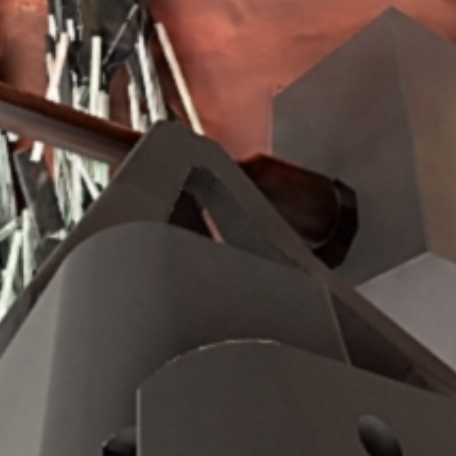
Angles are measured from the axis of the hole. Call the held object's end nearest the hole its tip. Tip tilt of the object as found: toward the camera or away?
As found, the tip is tilted 2° toward the camera.
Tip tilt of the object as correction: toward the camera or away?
As correction, the tip should be tilted 2° away from the camera.
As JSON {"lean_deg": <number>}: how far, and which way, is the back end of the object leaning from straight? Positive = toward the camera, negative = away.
{"lean_deg": -2}
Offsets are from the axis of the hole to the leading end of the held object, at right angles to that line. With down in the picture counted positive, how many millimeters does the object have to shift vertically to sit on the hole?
2 mm
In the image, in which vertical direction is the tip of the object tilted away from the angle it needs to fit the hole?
Up
